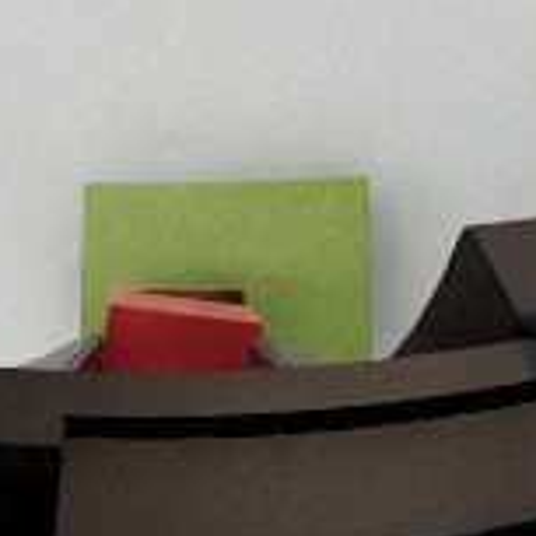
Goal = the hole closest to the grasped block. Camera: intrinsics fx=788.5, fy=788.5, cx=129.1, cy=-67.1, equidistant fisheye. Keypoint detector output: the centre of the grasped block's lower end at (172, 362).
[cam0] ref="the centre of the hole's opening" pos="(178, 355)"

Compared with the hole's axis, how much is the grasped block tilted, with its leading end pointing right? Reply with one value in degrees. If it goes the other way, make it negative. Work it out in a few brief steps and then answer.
Leading end at (172, 362)
10 mm back along its center line: (172, 372)
If it were straight, that would be at (165, 369)
The difference has a component of 7.0 px right
At about 4.9 px/mm, that's 7.0 / 4.9 = 1.4 mm
Its back end leans asin(1.4 / 10) = 8° that way, so its leading end points left
Answer: -8
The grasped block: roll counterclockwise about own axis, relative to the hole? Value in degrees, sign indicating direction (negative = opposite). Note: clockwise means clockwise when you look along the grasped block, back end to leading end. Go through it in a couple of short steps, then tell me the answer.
Across its leading end, its midline runs from (106, 353) to (238, 370)
Matched to the hole, that would run from (105, 362) to (239, 361)
So it's rolled about 8° clockwise
Answer: -8
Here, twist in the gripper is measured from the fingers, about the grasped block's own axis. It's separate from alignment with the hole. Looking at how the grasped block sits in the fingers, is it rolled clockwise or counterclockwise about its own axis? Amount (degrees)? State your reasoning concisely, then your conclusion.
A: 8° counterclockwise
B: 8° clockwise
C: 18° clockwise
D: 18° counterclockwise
Across its leading end, its midline runs from (106, 353) to (238, 370)
Square in the fingers, that would run from (105, 362) to (239, 361)
So it's rolled about 8° clockwise
Answer: B
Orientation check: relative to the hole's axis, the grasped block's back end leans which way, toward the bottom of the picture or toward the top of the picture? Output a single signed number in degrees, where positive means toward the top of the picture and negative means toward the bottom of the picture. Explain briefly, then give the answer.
Leading end at (172, 362)
10 mm back along its center line: (172, 372)
If it were straight, that would be at (165, 369)
The difference has a component of 2.7 px toward the bottom of the picture
At about 4.65 px/mm, that's 2.7 / 4.65 = 0.6 mm
Its back end leans asin(0.6 / 10) = 3° that way, so its leading end points toward the top of the picture
Answer: -3
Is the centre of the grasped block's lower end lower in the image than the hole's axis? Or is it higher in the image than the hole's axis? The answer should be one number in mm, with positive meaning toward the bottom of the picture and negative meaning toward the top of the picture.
+0.3
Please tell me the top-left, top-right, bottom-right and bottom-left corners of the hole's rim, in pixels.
(115, 289), (244, 289), (243, 419), (113, 415)
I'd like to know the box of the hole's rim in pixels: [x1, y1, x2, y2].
[113, 289, 244, 419]
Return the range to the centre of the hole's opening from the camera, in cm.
18.8 cm
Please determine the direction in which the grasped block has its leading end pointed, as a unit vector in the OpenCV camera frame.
[0.05, 0.34, 0.94]
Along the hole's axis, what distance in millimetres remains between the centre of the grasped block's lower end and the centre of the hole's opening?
Can't tell exactly from nearly end-on: about 2 to 22 mm. A look from the side would settle it.
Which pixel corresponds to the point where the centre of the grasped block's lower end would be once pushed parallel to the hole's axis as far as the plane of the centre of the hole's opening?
(179, 356)
